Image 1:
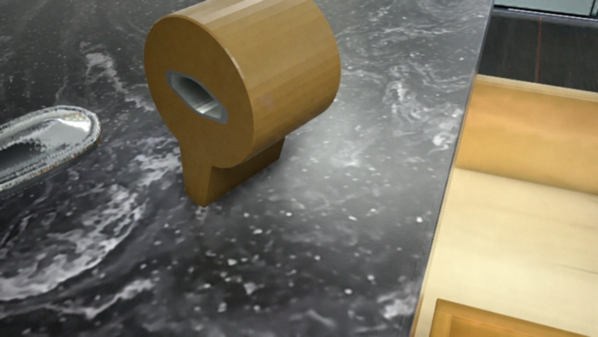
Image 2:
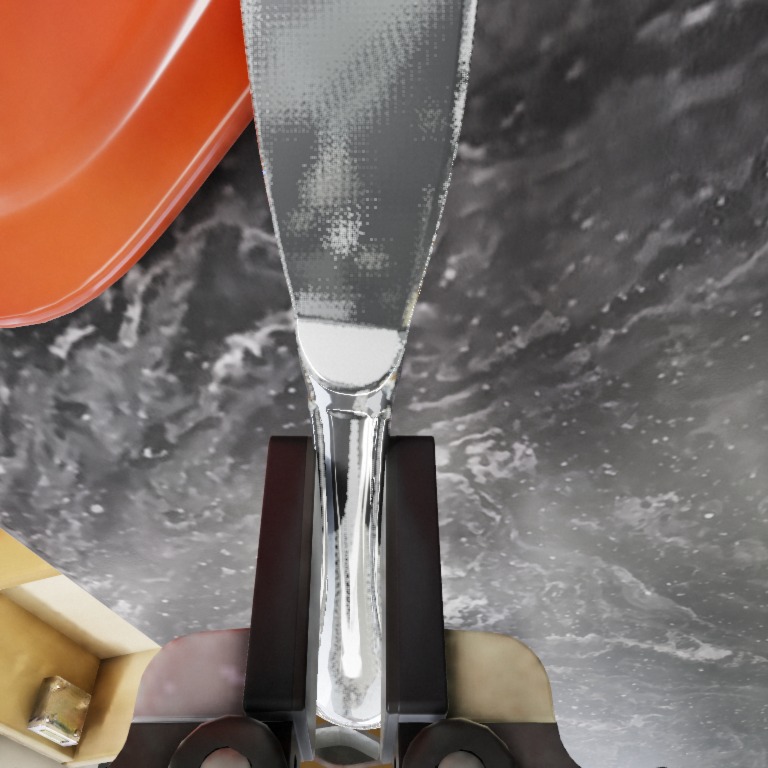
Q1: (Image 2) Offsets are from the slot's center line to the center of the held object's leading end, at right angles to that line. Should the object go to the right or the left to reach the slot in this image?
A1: The left

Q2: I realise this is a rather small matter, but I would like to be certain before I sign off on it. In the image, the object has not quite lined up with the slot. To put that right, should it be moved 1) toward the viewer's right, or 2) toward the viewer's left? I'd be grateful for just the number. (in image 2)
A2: 2

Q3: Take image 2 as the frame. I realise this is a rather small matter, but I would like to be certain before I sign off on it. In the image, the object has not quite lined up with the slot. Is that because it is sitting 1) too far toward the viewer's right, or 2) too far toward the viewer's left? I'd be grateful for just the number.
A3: 1

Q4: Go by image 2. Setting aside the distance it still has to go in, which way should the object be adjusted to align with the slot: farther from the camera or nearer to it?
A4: Farther

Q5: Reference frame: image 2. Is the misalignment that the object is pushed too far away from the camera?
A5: No

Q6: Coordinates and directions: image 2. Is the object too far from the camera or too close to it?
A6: Too close to the camera, by 5.1 mm.

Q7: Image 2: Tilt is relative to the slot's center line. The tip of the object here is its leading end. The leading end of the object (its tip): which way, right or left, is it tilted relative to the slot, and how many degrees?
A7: Left, 1.7°

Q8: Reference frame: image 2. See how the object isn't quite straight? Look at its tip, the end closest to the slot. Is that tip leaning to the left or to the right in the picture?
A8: Left

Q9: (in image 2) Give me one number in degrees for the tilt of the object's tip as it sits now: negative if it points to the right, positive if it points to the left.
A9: +1.7°
